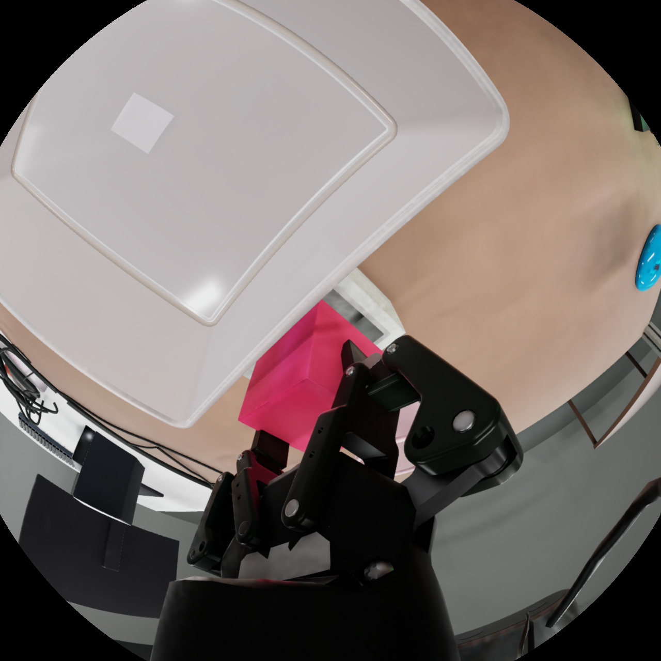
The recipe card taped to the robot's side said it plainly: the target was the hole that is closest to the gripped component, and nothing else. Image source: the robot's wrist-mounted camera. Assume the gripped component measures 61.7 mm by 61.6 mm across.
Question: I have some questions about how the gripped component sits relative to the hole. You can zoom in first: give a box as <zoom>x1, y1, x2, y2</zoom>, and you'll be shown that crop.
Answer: <zoom>190, 230, 430, 470</zoom>
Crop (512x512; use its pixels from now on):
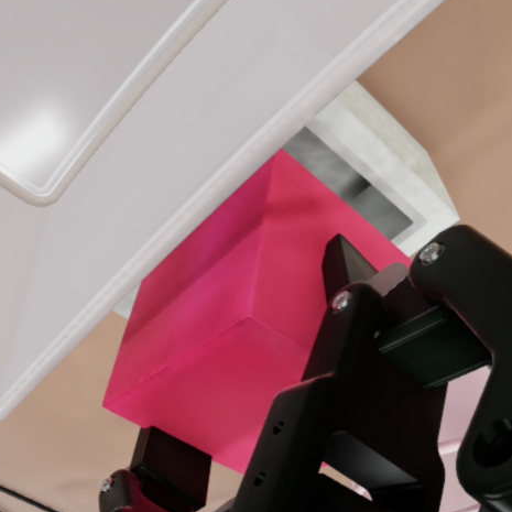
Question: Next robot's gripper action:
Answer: Swing the gripped component's tail end 8° right, pivoting on its leading end. Move the gripped component 1 mm right and 5 mm to the near side. Then slide it straight in.
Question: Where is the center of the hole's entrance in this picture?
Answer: [280, 228]
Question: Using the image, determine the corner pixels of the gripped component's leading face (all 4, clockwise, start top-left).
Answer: [151, 248], [275, 141], [412, 258], [282, 335]
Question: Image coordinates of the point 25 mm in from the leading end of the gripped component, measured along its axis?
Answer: [272, 313]
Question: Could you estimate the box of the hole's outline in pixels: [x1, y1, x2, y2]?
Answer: [144, 104, 414, 320]
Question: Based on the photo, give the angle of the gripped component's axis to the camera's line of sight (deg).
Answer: 44°
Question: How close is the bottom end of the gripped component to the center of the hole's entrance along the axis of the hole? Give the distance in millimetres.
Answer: 7 mm
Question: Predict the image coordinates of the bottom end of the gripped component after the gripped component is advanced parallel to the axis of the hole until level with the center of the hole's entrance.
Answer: [278, 240]
